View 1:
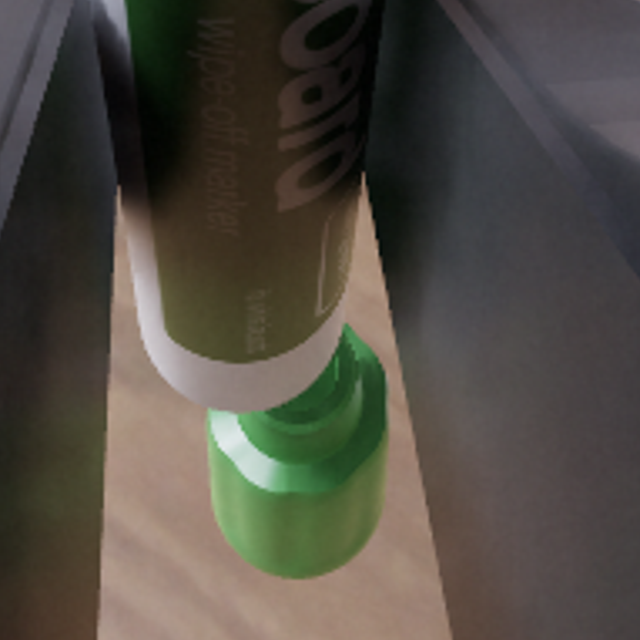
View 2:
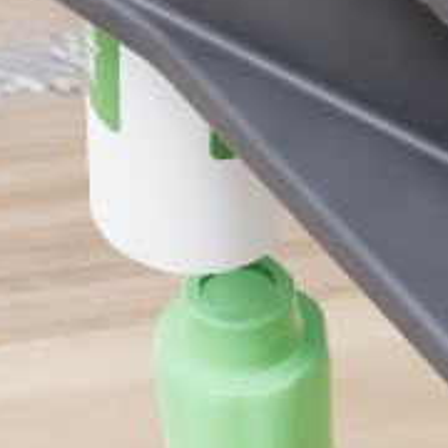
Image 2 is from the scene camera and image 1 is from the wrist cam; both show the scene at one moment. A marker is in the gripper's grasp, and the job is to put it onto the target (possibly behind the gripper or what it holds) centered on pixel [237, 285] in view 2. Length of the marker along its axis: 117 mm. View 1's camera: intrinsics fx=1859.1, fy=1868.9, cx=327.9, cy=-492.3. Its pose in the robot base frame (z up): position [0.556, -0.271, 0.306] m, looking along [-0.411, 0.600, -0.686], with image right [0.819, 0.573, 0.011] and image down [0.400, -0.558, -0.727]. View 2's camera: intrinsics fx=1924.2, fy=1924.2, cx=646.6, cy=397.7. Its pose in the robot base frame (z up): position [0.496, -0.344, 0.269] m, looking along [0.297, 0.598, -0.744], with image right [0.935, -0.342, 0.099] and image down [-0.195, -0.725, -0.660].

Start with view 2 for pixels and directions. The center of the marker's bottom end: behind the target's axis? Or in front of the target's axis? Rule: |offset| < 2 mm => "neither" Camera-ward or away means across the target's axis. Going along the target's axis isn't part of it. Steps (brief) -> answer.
View 2: lower end at (193, 205), target at (237, 285)
View 1: lower end at (242, 304), target at (298, 368)
Let g be the gap along the axis, d the offset away from view 2's camera, and s the offset to the right in view 2
s ≈ -3.2 mm
In view 2 it looks 7.2 mm out along the axis: 0.7 g + 0.71 d + 0.01 s = 7.2
In view 1 it looks -4.7 mm across the axis (right is positive): 0.69 d + 0.72 s = -4.7
Solving: g = 13.9 mm, d = -3.5 mm
Answer: in front
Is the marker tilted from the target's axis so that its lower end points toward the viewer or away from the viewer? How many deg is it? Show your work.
If it were straight, the marker would be seen about 47° from end-on
It's seen about 44° from end-on
Its rear end leans 47 - 44 = 3° toward the viewer, so its lower end points away from the viewer
Answer: 3 degrees away
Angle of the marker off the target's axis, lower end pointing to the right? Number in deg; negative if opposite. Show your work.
Lower end at (193, 205)
10 mm back along its center line: (195, 121)
If it were straight, that would be at (184, 116)
The difference has a component of 10.8 px to the right
At about 12.34 px/mm, that's 10.8 / 12.34 = 0.9 mm
Its rear end leans asin(0.9 / 10) = 5° that way, so its lower end points to the left
Answer: -5
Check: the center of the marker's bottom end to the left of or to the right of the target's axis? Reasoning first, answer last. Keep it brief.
Lower end at (193, 205), target at (237, 285)
Gap along the axis ≈ 13.7 mm
Pushed straight on, it lands at (204, 314)
Its miss has a component of 35.5 px to the left
Scale that way ≈ 11.0 px/mm
Offset = 35.5 / 11.0 = 3.2 mm
Answer: left
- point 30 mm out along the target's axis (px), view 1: (298, 208)
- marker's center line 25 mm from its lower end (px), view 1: (240, 192)
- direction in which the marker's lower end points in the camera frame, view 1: [-0.03, 0.65, 0.76]
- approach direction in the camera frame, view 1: [-0.01, 0.73, 0.69]
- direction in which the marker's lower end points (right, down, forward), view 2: [-0.20, 0.62, 0.76]
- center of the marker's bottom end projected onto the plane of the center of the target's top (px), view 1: (245, 371)
